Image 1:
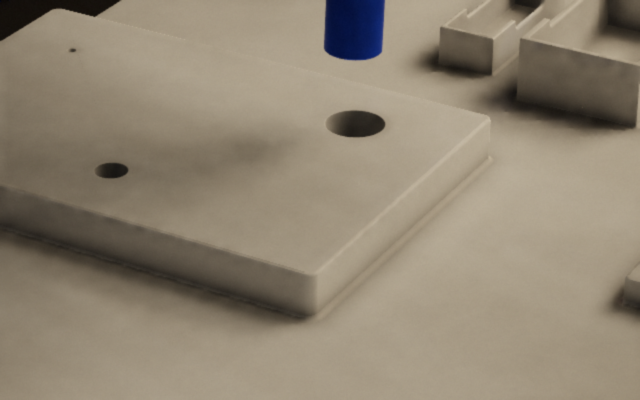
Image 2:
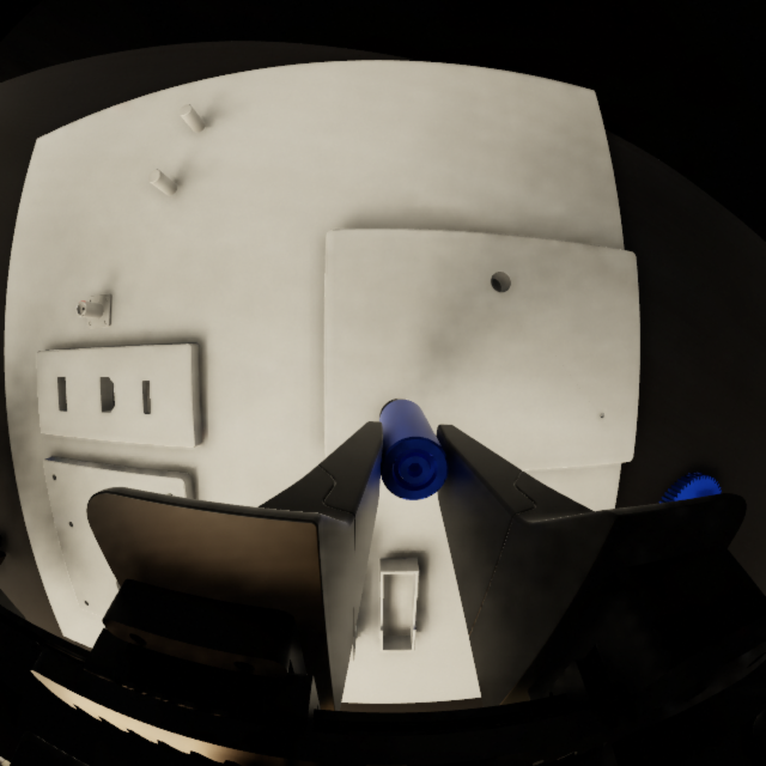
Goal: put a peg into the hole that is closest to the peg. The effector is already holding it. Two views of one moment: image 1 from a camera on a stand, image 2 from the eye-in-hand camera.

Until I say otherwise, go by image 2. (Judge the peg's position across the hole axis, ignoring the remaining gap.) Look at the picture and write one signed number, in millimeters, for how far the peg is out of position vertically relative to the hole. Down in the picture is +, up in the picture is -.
-2.6 mm
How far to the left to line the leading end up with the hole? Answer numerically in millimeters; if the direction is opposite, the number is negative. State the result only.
-0.3
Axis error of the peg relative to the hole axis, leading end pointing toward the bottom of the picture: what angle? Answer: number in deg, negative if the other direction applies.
-4
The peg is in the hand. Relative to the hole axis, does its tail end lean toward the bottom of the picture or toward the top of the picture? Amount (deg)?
4° down
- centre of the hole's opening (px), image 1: (355,123)
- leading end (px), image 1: (352,50)
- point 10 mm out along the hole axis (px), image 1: (355,91)
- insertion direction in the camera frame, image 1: [-0.01, 0.88, 0.47]
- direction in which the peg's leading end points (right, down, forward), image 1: [-0.04, 0.91, 0.42]
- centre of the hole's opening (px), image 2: (399,418)
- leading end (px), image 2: (402,421)
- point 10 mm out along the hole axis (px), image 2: (401,422)
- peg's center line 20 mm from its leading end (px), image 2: (406,436)
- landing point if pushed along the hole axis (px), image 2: (399,412)
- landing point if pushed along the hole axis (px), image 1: (351,127)
